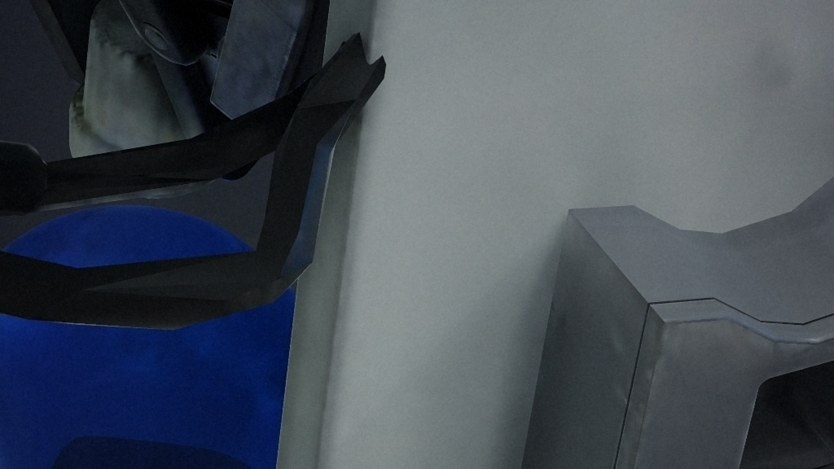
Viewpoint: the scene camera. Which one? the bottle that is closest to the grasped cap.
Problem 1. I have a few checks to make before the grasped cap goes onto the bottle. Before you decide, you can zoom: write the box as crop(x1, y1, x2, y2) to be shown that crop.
crop(0, 10, 360, 370)
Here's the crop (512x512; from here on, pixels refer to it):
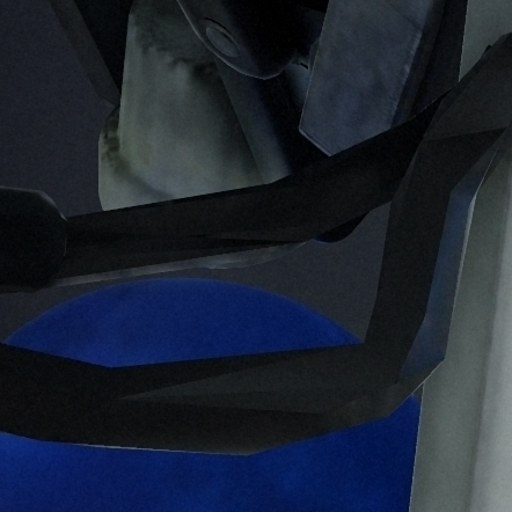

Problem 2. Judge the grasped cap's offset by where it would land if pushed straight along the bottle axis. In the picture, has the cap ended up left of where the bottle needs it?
No

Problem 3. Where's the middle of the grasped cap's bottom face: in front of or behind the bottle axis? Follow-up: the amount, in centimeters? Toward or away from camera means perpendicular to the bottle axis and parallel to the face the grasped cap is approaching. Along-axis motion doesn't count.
0.3 cm behind

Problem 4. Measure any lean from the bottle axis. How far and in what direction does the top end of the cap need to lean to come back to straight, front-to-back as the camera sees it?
4° away from the camera

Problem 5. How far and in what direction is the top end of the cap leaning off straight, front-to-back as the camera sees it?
4° toward the camera

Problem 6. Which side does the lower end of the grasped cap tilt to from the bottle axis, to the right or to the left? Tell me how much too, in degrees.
1 degree right

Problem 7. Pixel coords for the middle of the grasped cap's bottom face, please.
(215, 192)

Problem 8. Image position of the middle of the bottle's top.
(193, 316)

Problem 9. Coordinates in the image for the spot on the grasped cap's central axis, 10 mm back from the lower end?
(218, 122)

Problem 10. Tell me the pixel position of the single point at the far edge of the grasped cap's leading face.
(220, 118)

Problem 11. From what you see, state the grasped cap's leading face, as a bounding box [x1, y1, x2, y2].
[98, 118, 332, 270]

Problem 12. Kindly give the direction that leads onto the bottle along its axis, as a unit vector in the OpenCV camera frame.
[-0.11, 0.78, 0.61]

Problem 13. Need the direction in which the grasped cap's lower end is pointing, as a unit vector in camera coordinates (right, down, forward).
[-0.08, 0.74, 0.67]

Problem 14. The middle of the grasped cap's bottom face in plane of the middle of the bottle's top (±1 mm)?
No

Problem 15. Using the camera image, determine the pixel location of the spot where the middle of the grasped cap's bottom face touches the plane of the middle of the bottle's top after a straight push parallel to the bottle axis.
(208, 301)

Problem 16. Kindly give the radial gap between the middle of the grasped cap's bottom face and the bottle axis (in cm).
0.3
